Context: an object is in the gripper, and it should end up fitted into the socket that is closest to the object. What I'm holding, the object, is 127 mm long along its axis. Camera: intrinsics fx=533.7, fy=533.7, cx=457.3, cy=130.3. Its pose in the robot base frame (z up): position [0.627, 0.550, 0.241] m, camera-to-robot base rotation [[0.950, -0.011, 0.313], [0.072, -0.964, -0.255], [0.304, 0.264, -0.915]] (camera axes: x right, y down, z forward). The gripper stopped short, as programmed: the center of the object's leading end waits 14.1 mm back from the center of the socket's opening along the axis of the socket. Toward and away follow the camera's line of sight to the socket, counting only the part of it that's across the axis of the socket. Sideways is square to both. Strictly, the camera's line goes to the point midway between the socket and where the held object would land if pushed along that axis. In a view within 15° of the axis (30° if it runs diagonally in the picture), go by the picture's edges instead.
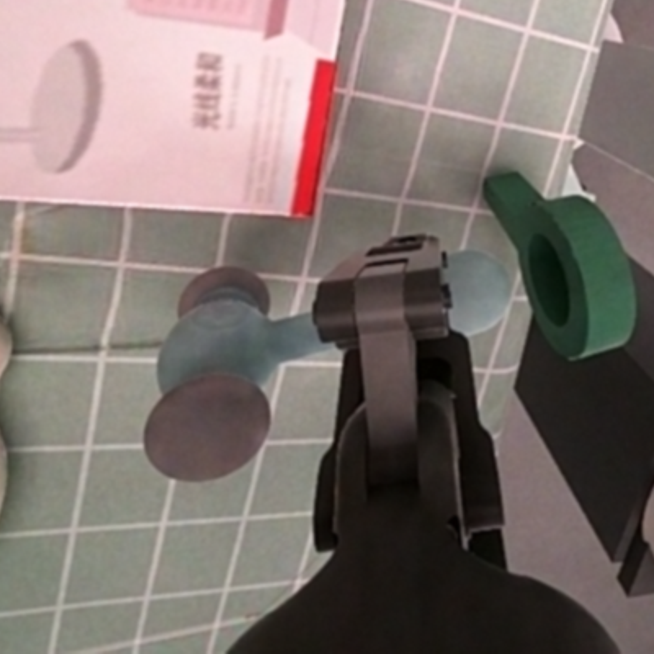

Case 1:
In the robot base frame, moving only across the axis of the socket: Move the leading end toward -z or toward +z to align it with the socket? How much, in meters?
0.0056 m +z
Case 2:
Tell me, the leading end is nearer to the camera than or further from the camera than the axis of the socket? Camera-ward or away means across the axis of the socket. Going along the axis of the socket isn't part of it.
further
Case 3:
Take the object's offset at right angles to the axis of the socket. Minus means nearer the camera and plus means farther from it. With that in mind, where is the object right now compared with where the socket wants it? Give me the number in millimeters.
+4.6 mm
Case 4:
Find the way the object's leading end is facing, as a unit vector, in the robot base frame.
[0.99, 0.15, -0.01]
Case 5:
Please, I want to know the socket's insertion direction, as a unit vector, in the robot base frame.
[0.99, 0.15, 0.00]
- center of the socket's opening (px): (547, 279)
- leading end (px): (509, 280)
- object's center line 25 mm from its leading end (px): (449, 295)
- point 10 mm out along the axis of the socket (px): (524, 285)
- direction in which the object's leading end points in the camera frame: [0.95, -0.16, 0.28]
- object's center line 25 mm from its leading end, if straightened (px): (449, 295)
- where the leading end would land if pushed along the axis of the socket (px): (541, 272)
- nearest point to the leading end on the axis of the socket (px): (514, 287)
